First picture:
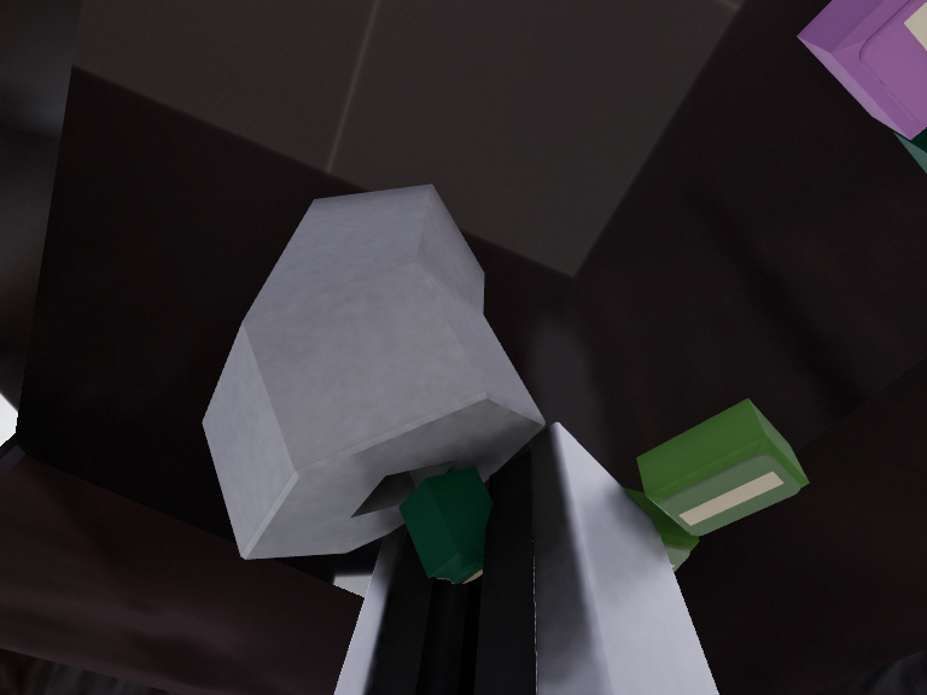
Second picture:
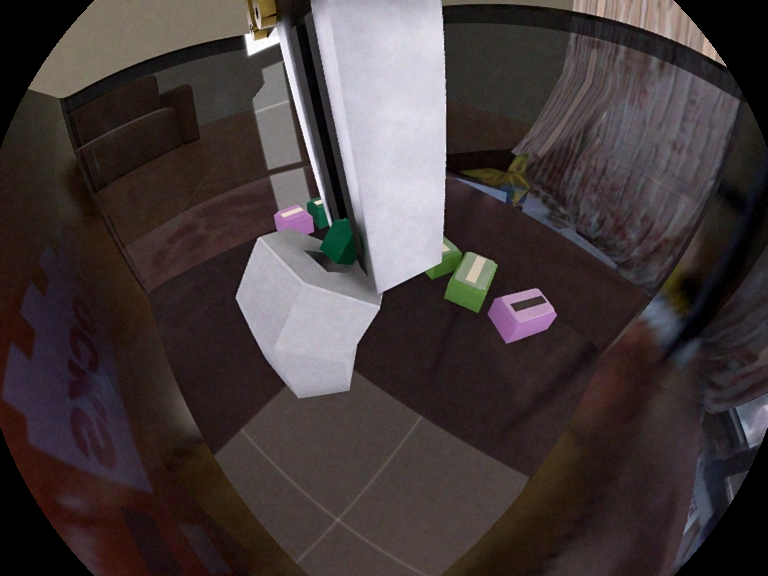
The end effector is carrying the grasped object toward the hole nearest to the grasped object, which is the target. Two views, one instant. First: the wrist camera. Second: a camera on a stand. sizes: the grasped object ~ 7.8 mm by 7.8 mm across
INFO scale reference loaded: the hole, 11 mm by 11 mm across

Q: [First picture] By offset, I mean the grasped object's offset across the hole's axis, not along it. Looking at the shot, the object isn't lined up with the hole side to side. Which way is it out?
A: Right
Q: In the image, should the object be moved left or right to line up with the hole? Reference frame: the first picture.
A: Left
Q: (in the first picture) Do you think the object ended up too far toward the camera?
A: No
